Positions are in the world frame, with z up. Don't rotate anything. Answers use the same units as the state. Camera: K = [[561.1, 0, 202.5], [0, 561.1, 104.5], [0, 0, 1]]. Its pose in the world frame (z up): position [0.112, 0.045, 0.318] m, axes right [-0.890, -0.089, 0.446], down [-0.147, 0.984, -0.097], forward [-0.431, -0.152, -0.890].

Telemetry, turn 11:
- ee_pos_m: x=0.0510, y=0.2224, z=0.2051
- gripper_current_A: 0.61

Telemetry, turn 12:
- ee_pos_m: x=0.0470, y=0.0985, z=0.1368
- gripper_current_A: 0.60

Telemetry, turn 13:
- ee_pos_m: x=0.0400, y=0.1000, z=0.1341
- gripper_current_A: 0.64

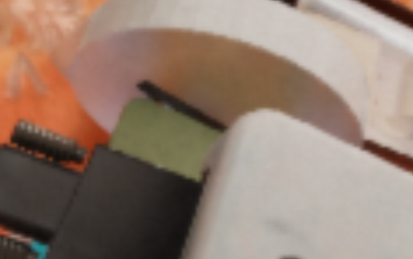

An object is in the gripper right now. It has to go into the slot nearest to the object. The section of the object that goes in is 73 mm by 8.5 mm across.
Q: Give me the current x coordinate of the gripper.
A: 0.0400
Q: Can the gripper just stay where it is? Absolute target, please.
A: x=0.0400, y=0.1000, z=0.1341
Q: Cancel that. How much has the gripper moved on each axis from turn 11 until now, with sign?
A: x=-0.0110, y=-0.1224, z=-0.0710
